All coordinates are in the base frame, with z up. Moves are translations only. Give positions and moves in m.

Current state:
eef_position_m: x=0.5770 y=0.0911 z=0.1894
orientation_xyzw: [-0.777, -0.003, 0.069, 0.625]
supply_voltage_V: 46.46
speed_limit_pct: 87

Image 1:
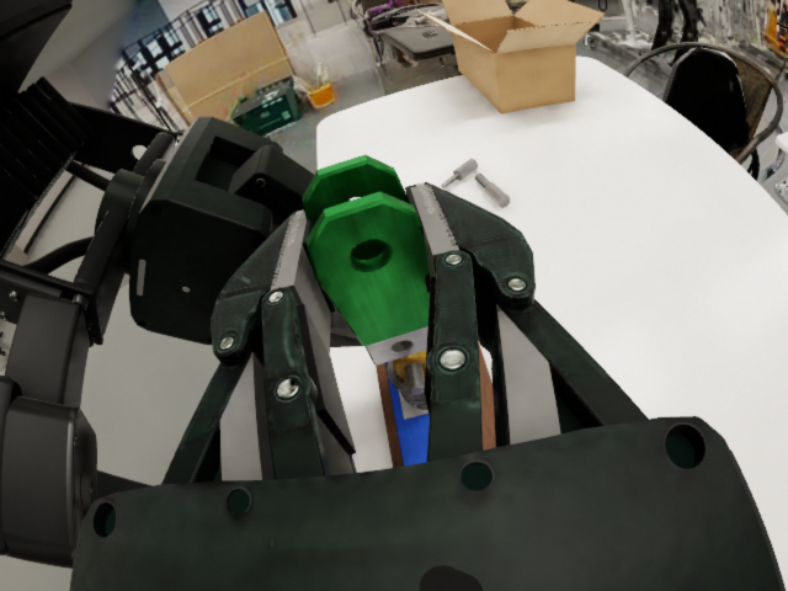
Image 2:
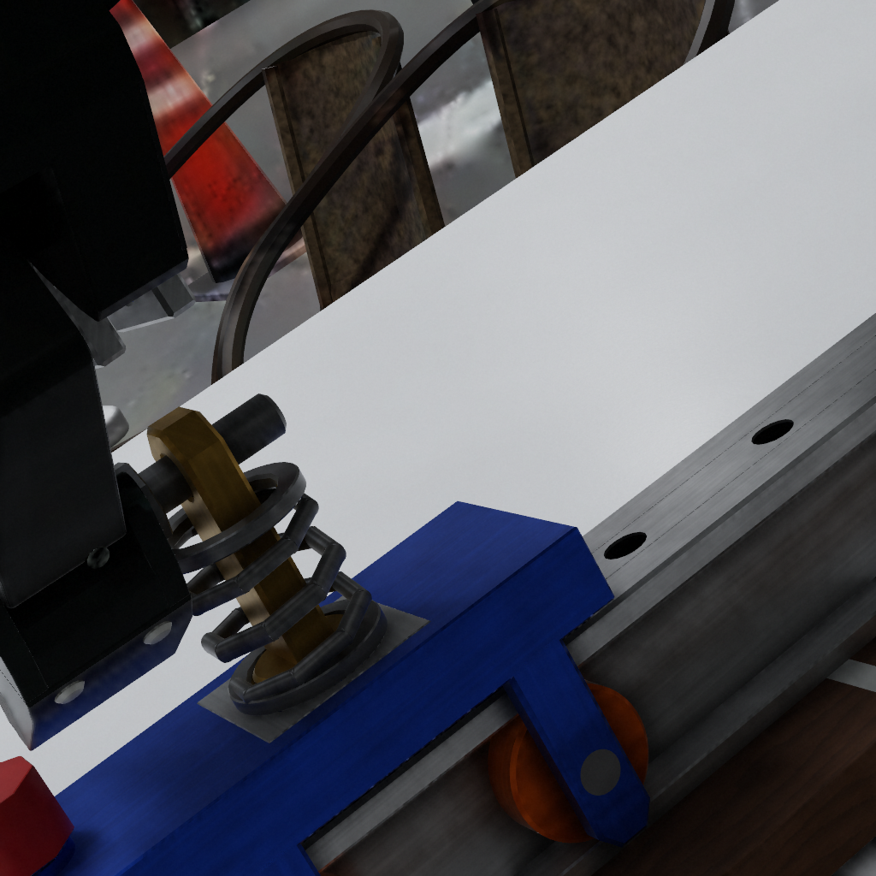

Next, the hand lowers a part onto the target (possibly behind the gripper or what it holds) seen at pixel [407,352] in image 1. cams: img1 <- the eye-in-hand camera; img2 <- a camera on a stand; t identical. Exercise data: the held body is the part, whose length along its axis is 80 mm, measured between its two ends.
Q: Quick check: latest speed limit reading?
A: 87%
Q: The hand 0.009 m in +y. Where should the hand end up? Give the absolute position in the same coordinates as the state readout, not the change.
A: x=0.5770 y=0.1001 z=0.1894
